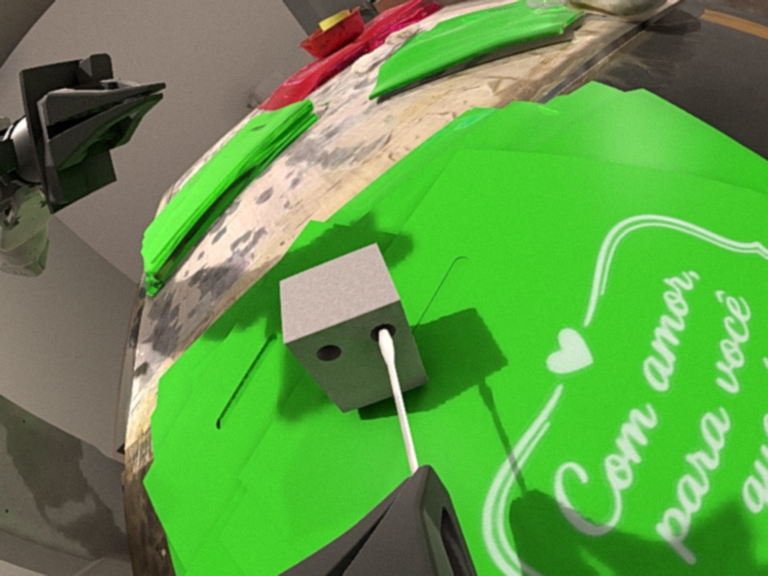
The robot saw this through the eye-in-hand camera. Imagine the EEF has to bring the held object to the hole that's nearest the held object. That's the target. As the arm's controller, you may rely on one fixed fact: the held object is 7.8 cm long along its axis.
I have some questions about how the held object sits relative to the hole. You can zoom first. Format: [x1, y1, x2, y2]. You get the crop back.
[320, 300, 430, 410]
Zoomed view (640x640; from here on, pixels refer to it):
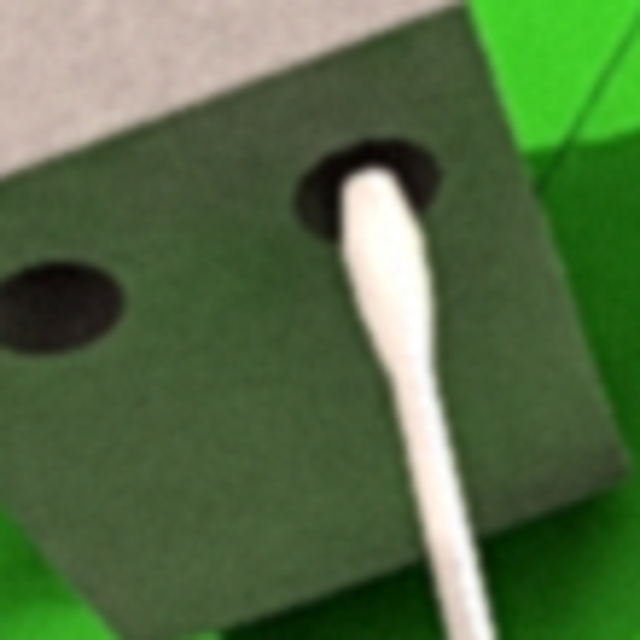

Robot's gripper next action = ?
Swing the held object's rear end 5 degrees to the right, pivoting on its leading end. Move the held object 4 mm away from the viewer. Then slide it straight in.
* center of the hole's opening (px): [367, 192]
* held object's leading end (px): [366, 173]
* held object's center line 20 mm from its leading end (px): [425, 433]
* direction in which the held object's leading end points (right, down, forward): [-0.17, -0.69, 0.71]
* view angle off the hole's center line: 51 degrees
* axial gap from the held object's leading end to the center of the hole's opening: 2 mm
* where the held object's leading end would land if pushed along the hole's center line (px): [360, 154]
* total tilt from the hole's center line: 5 degrees
